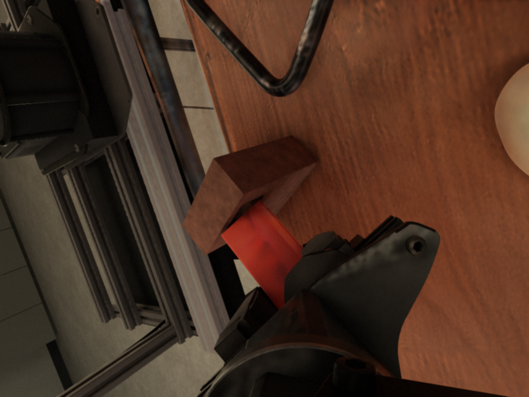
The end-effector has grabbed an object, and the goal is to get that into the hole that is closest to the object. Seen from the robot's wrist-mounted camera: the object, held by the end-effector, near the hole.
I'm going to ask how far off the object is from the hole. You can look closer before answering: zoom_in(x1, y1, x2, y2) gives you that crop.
zoom_in(200, 160, 330, 290)
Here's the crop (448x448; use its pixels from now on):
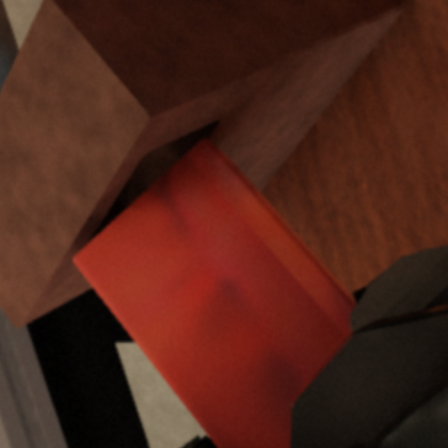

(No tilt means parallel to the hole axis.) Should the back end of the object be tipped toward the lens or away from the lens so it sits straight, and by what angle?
Away from the lens, 8°

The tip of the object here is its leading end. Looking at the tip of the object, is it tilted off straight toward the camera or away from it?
Away

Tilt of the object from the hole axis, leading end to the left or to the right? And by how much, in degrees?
1 degree right

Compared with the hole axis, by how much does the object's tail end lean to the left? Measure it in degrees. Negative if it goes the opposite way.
1

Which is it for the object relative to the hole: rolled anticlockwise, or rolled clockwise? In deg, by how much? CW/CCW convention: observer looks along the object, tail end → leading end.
42 degrees clockwise

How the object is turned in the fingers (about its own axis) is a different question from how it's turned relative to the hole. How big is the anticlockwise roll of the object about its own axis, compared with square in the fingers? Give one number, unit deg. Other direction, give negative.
-6

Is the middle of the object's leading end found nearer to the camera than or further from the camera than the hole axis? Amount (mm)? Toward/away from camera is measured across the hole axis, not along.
2.6 mm nearer

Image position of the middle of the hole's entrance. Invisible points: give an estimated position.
[145, 194]

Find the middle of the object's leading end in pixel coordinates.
[150, 204]

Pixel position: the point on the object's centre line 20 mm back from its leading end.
[226, 301]

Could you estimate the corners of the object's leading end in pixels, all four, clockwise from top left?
[66, 254], [203, 133], [230, 157], [102, 270]

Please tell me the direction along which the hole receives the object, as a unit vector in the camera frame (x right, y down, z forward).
[-0.63, -0.73, 0.27]

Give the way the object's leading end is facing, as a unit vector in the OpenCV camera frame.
[-0.60, -0.70, 0.39]

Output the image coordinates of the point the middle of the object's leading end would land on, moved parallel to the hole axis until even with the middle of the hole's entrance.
[140, 192]

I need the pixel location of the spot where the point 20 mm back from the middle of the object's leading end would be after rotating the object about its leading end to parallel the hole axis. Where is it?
[231, 303]
